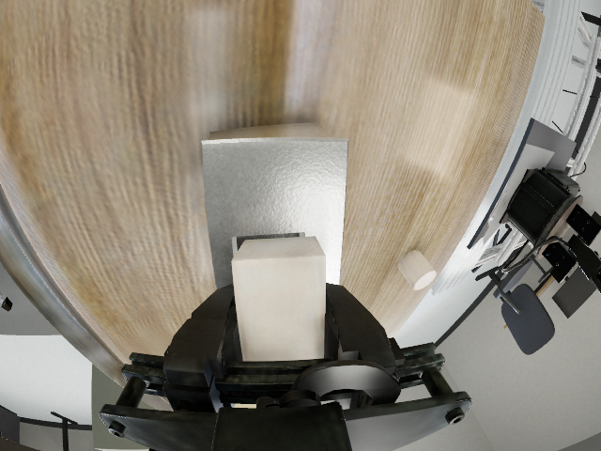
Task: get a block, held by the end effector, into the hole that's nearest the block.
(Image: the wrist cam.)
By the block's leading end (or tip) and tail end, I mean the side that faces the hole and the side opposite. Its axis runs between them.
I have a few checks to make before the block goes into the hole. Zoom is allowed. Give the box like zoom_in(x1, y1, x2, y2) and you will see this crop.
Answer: zoom_in(110, 160, 360, 410)
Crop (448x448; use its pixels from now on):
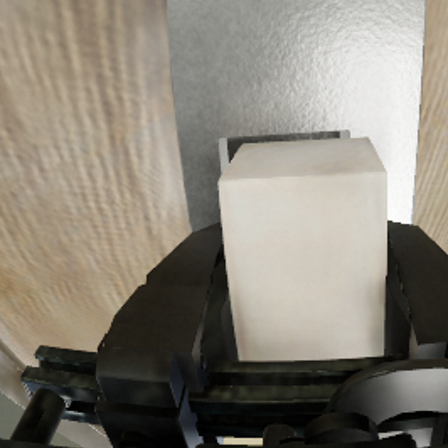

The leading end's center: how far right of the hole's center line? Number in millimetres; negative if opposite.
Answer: 5

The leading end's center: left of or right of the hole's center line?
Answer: Right

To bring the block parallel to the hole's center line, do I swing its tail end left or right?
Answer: Right

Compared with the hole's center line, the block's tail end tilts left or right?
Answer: Left

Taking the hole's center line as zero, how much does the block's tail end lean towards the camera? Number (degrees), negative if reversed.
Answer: 12

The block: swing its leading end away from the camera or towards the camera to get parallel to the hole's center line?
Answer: Towards

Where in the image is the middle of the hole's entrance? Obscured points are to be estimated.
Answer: [289, 245]

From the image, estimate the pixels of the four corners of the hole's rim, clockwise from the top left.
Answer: [217, 135], [350, 129], [346, 327], [242, 333]

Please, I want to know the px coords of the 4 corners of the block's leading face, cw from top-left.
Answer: [241, 140], [369, 137], [369, 356], [261, 360]

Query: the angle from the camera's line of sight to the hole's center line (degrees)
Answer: 35

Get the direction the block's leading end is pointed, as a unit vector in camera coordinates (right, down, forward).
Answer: [-0.05, -0.15, 0.99]

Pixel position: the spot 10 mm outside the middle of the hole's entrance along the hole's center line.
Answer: [291, 269]

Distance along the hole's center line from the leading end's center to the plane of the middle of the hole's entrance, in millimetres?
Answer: 7 mm

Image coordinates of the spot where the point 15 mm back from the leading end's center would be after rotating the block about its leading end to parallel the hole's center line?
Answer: [316, 300]

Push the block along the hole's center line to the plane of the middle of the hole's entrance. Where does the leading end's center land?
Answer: [307, 244]
